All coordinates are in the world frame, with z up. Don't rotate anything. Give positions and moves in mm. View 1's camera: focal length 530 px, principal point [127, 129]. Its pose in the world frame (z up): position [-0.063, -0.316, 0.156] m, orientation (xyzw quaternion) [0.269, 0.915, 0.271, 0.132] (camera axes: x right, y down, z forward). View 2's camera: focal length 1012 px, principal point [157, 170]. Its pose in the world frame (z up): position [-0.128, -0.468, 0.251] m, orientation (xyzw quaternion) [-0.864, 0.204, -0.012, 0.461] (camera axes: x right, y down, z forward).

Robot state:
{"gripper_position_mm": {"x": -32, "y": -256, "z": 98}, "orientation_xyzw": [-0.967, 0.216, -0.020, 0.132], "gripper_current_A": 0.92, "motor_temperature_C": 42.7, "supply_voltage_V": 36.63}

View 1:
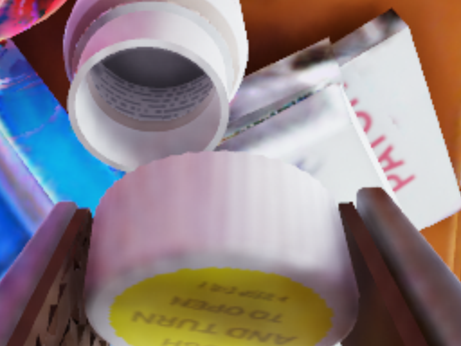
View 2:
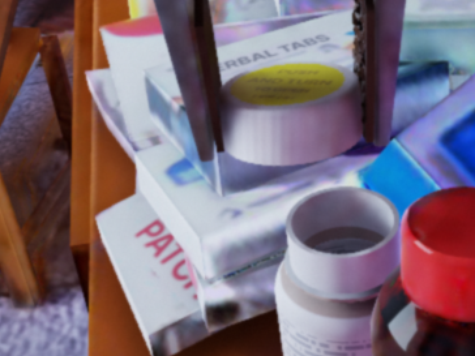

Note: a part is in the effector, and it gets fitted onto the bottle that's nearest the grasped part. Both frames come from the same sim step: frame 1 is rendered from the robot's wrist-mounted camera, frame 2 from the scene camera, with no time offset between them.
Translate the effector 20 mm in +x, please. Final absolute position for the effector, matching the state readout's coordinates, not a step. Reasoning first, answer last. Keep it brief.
Now at {"x": -32, "y": -256, "z": 98}
Move by {"x": 20, "y": 0, "z": 0}
x: -32 + 20 = -12
y: -256 + 0 = -256
z: 98 + 0 = 98
So: {"x": -12, "y": -256, "z": 98}
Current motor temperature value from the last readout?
42.7 C
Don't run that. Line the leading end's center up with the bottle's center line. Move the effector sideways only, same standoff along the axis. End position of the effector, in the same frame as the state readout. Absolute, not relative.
{"x": -25, "y": -267, "z": 98}
